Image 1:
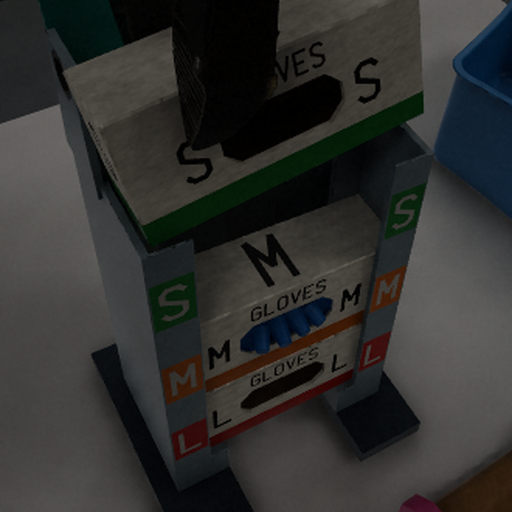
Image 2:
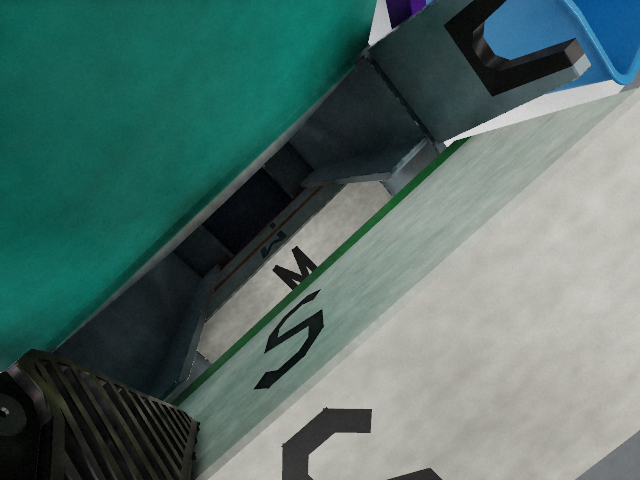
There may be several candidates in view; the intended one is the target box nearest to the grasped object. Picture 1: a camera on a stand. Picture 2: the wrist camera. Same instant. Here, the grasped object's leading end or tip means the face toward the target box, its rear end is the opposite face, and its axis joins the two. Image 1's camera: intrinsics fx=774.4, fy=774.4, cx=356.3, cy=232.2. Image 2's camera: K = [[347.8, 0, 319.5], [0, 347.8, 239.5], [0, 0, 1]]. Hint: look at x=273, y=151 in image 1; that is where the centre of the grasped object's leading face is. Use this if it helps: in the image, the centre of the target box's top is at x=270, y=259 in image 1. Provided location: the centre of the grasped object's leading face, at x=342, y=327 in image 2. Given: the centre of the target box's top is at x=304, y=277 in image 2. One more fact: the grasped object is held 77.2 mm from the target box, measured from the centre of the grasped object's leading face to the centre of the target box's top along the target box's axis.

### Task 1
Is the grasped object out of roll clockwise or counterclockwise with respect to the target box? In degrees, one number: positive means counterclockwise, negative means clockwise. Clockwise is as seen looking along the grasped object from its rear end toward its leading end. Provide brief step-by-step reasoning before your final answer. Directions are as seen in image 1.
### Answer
Across its leading end, its midline runs from x=133, y=218 to x=399, y=91
Matched to the target box, that would run from x=133, y=218 to x=399, y=92
So it's rolled about 0°
Answer: 0
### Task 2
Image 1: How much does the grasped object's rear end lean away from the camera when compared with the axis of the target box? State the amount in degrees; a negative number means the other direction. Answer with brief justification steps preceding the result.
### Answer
If it were straight, the grasped object would be seen about 48° from end-on
It's seen about 50° from end-on
Its rear end leans 50 - 48 = 2° farther from the camera, so its leading end points closer to the camera
Answer: 2
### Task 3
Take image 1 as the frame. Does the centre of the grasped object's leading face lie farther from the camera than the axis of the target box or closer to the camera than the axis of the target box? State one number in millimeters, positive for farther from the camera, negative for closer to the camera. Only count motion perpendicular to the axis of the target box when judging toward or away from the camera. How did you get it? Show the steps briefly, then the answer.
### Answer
Image 1: leading end at x=273, y=151, target box at x=270, y=259
Image 2: leading end at x=342, y=327, target box at x=304, y=277
Let g be the gap along the axis, d the offset away from image 1's camera, and s the offset to the right in image 1
s ≈ 0.2 mm
In image 1 it looks 49.9 mm out along the axis: 0.64 g + 0.77 d = 49.9
In image 2 it looks 22.0 mm out along the axis: 0.29 g - 0.9 d + 0.33 s = 22.0
Solving: g = 77.3 mm, d = 0.5 mm
Answer: 0.5
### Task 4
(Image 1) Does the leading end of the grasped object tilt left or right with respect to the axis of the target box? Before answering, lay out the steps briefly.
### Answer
Leading end at x=273, y=151
20 mm back along its center line: x=266, y=117
If it were straight, that would be at x=275, y=117
The difference has a component of 9.0 px left
At about 2.27 px/mm, that's 9.0 / 2.27 = 4.0 mm
Its rear end leans asin(4.0 / 20) = 12° that way, so its leading end points right
Answer: right
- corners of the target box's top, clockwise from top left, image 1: x=127, y=277, x=359, y=191, x=401, y=242, x=161, y=342
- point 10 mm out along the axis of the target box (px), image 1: x=270, y=247
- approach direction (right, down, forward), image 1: [-0.10, 0.66, 0.74]
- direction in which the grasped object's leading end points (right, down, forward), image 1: [0.10, 0.67, 0.73]
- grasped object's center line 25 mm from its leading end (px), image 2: x=349, y=364
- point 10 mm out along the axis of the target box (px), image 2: x=307, y=281
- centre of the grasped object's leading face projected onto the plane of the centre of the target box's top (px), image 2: x=304, y=276
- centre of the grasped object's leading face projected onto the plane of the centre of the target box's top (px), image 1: x=270, y=258
